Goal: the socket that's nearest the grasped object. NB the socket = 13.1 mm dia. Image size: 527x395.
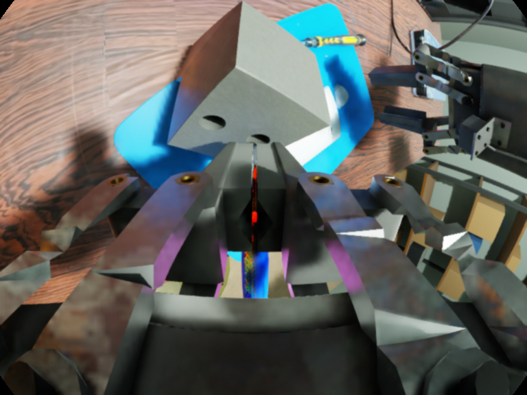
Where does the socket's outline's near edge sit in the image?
[258, 134]

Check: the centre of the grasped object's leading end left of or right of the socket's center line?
Left

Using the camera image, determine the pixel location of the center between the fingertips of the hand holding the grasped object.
[254, 165]

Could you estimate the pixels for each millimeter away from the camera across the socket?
0.9

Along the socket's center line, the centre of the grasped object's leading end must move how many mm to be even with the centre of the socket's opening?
14.6 mm

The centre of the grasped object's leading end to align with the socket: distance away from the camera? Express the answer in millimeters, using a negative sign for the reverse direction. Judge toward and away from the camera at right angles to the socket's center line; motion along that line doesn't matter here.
-0.6

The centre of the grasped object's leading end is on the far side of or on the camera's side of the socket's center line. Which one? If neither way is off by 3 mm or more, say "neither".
neither

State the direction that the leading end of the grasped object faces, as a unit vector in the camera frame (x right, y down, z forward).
[-0.02, -0.85, 0.53]

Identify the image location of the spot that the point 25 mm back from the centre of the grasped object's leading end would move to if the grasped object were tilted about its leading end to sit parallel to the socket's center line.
[255, 212]

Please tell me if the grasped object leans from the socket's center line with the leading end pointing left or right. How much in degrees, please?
0.5° right

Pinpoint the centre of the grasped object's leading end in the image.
[255, 165]

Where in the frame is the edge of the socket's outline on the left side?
[246, 140]

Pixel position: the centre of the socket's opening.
[258, 140]

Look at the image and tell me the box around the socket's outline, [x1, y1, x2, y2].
[246, 134, 270, 145]

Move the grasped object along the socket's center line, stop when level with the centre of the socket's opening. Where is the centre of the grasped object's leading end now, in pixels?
[255, 140]

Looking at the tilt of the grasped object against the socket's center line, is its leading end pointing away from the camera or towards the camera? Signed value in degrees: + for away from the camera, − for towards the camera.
17.2

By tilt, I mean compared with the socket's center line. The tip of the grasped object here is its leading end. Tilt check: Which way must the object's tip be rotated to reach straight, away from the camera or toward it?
The tip must be rotated 17.2° toward the camera.
